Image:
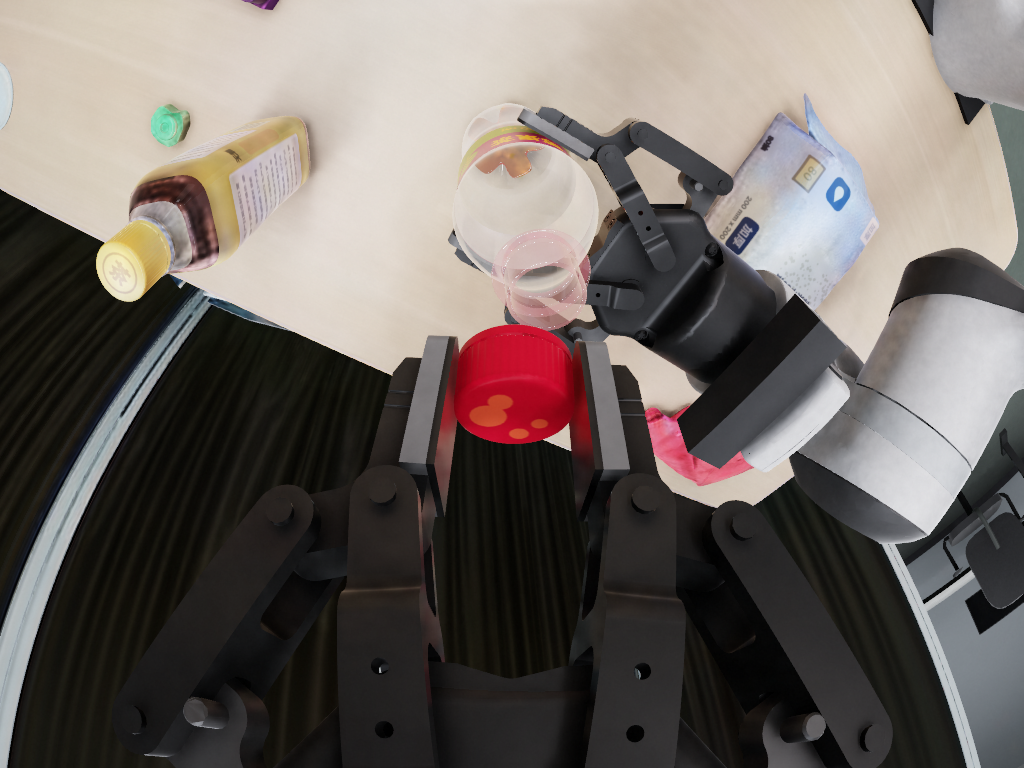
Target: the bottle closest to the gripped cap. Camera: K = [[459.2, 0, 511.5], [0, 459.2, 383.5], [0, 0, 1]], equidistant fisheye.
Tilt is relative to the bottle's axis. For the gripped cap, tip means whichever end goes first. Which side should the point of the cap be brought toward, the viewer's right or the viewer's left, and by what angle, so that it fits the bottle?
The viewer's left, 7°

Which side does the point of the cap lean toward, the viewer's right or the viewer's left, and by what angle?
The viewer's right, 7°

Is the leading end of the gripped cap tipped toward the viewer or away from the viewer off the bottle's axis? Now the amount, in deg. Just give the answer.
9 deg toward

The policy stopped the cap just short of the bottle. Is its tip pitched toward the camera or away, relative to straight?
Its tip is pitched toward the camera.

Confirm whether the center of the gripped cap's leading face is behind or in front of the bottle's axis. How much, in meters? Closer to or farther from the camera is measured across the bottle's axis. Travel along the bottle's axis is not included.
0.0004 m behind

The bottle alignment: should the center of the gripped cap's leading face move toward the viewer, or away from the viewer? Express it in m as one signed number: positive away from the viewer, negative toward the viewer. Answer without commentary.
-0.0004
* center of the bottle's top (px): (547, 298)
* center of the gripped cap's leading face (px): (514, 364)
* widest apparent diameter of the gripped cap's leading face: 115 px
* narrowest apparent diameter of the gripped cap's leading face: 74 px
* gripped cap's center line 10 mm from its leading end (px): (514, 396)
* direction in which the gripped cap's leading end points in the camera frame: [0.01, -0.79, 0.62]
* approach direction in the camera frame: [-0.08, -0.66, 0.75]

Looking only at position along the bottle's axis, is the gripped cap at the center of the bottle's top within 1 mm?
no
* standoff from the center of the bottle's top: 0.0276 m
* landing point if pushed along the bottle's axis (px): (506, 307)
